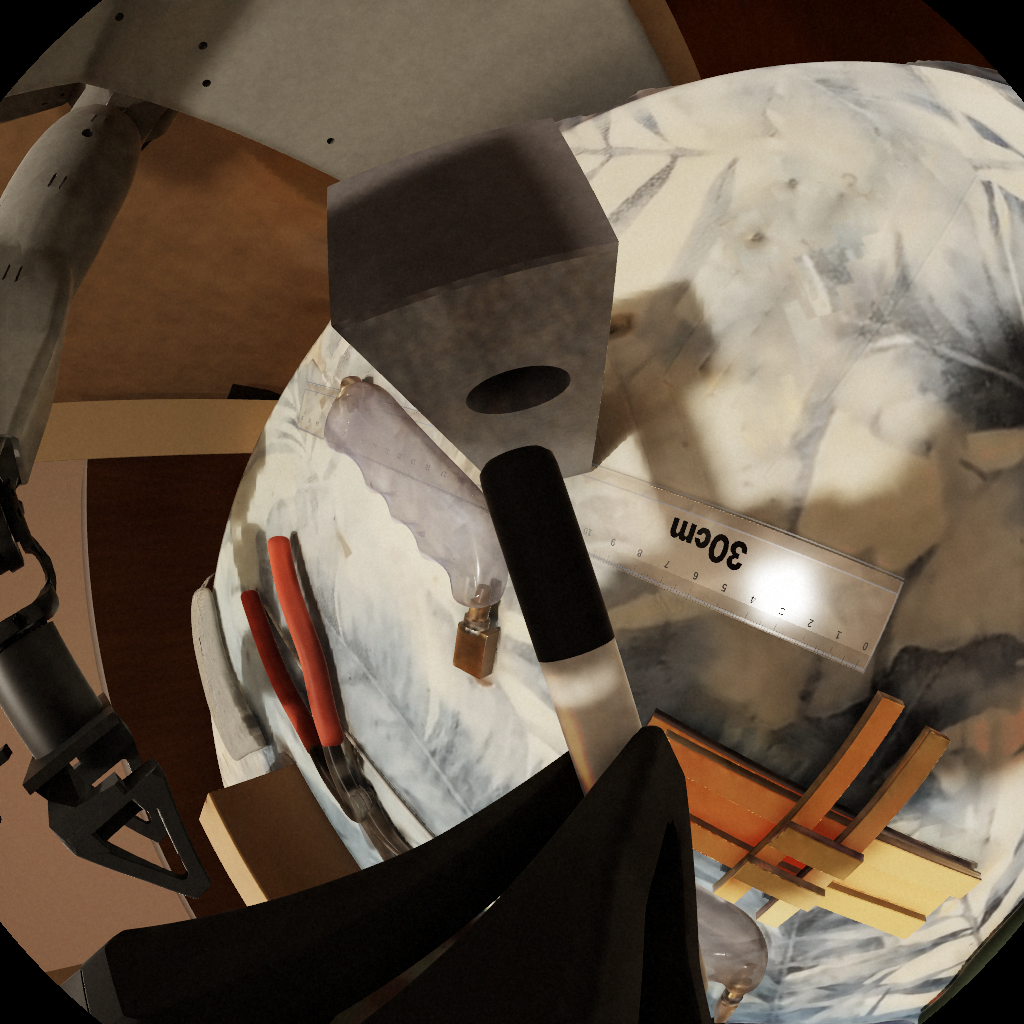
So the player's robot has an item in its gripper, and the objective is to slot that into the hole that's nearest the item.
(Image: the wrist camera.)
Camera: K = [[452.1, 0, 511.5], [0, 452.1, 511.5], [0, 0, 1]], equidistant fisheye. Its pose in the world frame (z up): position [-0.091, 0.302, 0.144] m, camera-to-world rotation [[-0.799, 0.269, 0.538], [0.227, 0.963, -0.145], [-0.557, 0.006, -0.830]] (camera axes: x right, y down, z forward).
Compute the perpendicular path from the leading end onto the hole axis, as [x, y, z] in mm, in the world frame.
[-1.8, 0.0, -3.7]

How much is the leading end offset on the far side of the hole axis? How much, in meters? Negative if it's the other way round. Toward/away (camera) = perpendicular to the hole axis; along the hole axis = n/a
-0.002

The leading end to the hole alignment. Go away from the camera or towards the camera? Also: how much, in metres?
0.002 m away

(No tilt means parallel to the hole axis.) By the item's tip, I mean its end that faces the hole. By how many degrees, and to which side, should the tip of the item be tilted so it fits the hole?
5° to the right

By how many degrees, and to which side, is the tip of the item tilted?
5° to the left

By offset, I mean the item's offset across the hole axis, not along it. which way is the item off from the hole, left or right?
left

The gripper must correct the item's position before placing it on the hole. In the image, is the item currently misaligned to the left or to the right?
To the left

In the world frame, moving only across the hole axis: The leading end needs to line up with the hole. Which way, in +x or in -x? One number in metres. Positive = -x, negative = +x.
0.002

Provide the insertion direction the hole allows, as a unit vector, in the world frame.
[0.00, -1.00, 0.00]

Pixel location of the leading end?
(513, 458)

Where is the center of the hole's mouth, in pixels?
(518, 391)

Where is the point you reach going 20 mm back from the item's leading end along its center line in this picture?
(555, 582)

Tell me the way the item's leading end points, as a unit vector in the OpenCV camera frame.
[-0.31, -0.94, 0.15]

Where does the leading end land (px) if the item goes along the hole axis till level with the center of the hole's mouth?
(497, 391)

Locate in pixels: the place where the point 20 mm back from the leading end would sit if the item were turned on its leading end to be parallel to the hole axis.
(544, 585)
